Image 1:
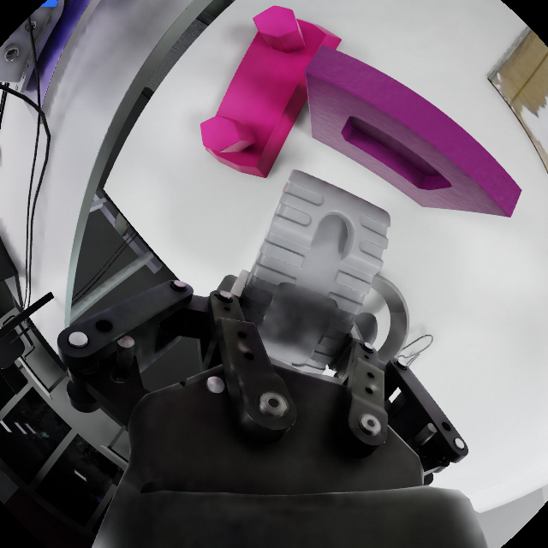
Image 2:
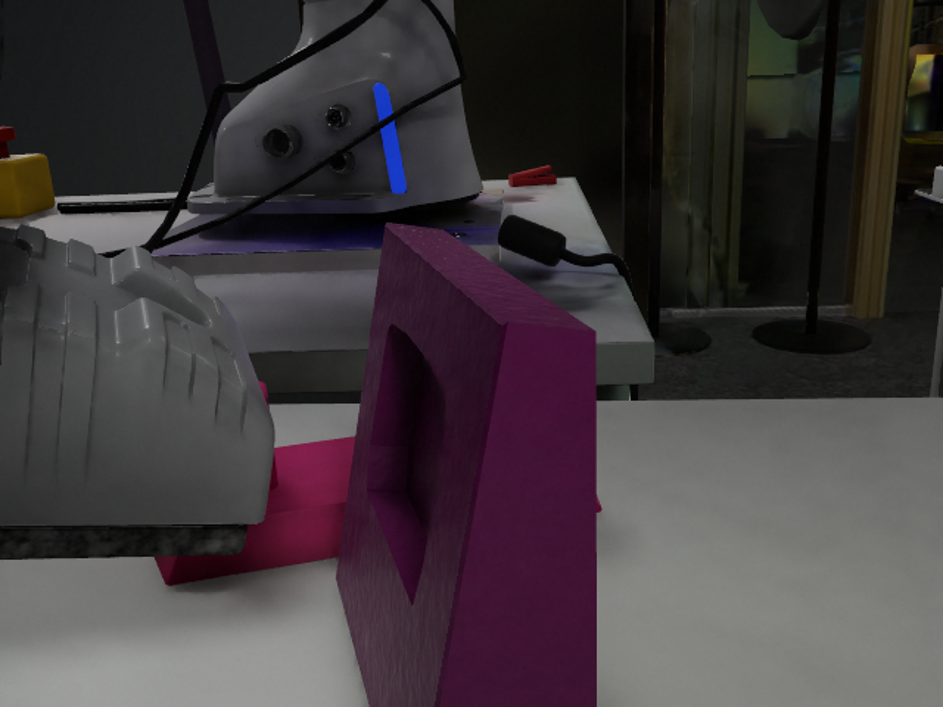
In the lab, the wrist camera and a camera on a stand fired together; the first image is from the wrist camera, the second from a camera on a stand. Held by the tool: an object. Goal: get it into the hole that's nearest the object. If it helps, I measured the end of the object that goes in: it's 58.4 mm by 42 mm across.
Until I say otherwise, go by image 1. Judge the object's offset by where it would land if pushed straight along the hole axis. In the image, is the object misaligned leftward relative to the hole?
Yes
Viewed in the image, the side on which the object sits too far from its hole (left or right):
Left
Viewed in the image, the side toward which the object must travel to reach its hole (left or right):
Right
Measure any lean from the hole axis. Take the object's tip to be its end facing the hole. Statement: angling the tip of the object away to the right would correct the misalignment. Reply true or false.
true
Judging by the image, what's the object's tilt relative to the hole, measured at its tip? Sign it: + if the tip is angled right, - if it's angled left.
-7°
